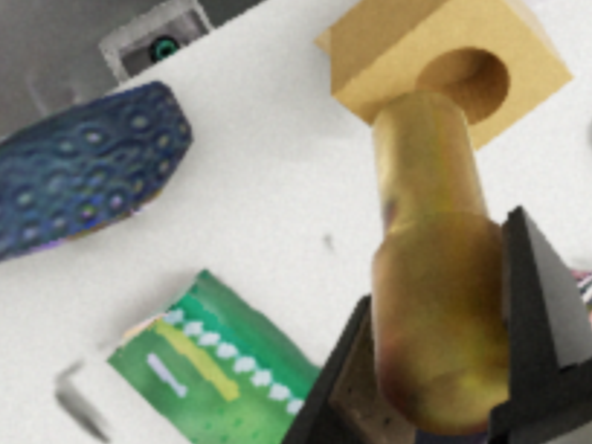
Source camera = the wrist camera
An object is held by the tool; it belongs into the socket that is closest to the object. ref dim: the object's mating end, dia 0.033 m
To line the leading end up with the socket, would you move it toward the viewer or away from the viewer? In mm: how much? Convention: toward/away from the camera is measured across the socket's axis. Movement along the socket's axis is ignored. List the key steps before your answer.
Leading end at (419, 130), socket at (462, 89)
Gap along the axis ≈ 5.5 mm
Pushed straight in, it lands at (416, 120)
Its miss has a component of 17.9 px away from the viewer
Scale that way ≈ 2.21 px/mm
Offset = 17.9 / 2.21 = 8.1 mm
So: toward, 8.1 mm
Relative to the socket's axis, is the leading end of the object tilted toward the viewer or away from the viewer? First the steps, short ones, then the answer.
Leading end at (419, 130)
50 mm back along its center line: (433, 217)
If it were straight, that would be at (441, 238)
The difference has a component of 20.6 px toward the viewer
At about 2.25 px/mm, that's 20.6 / 2.25 = 9.2 mm
Its tail end leans asin(9.2 / 50) = 11° that way, so its leading end points away from the viewer
So: away
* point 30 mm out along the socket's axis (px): (480, 145)
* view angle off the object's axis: 30°
